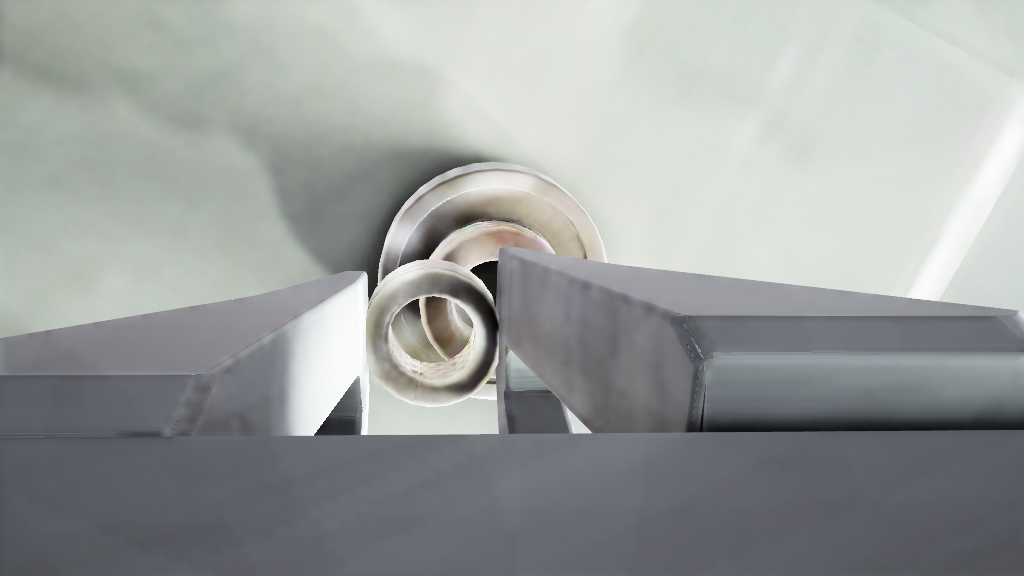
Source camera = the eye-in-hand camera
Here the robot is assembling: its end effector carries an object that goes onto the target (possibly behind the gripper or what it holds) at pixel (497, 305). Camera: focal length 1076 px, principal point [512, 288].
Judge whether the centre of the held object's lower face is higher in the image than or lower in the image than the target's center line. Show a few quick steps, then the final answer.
Leading end at [432, 323], target at [497, 305]
Gap along the axis ≈ 1.9 mm
Pushed straight on, it lands at [432, 319]
Its miss has a component of 13.7 px down in the image
Scale that way ≈ 7.97 px/mm
Offset = 13.7 / 7.97 = 1.7 mm
So: Lower

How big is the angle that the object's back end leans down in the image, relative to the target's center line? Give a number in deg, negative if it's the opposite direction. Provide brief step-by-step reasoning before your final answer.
Leading end at [432, 323]
10 mm back along its center line: [432, 342]
If it were straight, that would be at [431, 343]
The difference has a component of 0.7 px up in the image
At about 8.71 px/mm, that's 0.7 / 8.71 = 0.1 mm
Its back end leans asin(0.1 / 10) = 1° that way, so its leading end points down in the image
So: -1

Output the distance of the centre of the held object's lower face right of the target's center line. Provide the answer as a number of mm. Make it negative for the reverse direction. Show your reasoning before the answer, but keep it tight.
Leading end at [432, 323], target at [497, 305]
Gap along the axis ≈ 1.9 mm
Pushed straight on, it lands at [432, 319]
Its miss has a component of 65.1 px left
Scale that way ≈ 8.17 px/mm
Offset = 65.1 / 8.17 = 8.0 mm
So: -8.0

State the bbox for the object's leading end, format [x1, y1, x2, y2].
[365, 258, 498, 387]

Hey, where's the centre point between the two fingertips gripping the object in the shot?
[432, 311]

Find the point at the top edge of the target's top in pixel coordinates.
[497, 227]

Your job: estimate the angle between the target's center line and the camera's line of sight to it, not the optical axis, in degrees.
12°

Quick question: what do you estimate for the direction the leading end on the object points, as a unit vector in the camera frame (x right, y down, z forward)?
[-0.08, -0.19, 0.98]

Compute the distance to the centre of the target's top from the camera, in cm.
13.2 cm

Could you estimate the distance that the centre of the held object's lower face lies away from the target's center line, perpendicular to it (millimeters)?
8.2 mm
